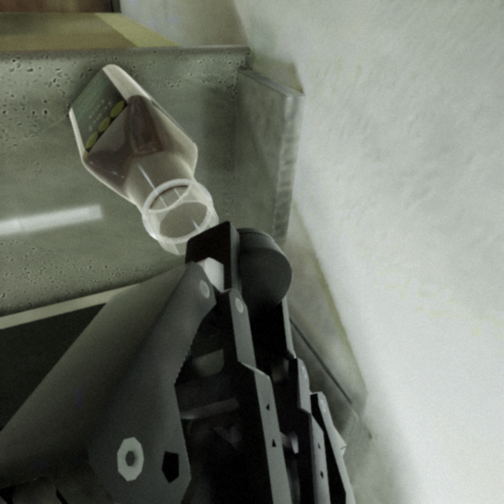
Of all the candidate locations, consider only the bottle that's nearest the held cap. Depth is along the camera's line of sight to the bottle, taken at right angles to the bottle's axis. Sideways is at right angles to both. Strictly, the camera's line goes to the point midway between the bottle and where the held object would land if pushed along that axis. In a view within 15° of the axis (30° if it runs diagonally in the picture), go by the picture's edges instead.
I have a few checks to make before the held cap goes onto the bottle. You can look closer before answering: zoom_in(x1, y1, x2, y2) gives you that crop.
zoom_in(110, 100, 320, 310)
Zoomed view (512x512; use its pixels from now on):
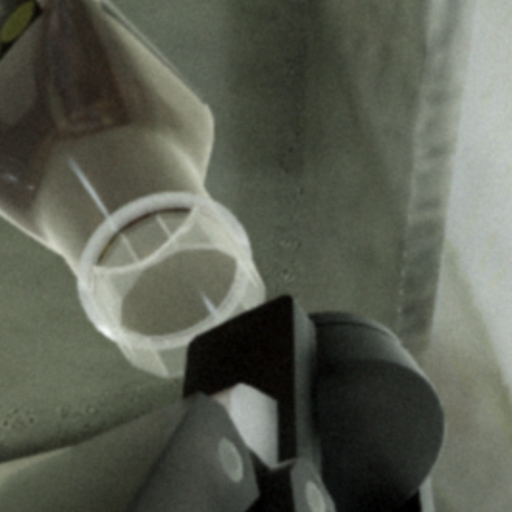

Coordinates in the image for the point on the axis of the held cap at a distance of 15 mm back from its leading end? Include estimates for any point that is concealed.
(338, 448)

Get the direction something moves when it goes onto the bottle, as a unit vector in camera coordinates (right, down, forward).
[-0.44, -0.56, 0.71]

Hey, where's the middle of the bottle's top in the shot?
(191, 313)

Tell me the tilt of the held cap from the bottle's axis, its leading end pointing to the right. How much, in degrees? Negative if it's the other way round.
4

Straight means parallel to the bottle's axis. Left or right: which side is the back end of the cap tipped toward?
Left

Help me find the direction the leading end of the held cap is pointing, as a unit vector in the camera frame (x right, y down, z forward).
[-0.34, -0.53, 0.78]

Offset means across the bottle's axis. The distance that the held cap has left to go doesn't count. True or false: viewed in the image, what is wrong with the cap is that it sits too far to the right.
True

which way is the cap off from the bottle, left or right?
right

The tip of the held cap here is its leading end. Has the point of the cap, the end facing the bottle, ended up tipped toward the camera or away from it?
Away from it

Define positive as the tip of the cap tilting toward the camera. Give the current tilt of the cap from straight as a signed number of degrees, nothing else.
-6

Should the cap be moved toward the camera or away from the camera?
toward the camera

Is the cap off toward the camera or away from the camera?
away from the camera

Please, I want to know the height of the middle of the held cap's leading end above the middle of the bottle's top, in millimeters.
36.6 mm

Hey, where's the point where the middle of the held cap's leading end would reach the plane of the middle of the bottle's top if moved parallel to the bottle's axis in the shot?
(241, 300)
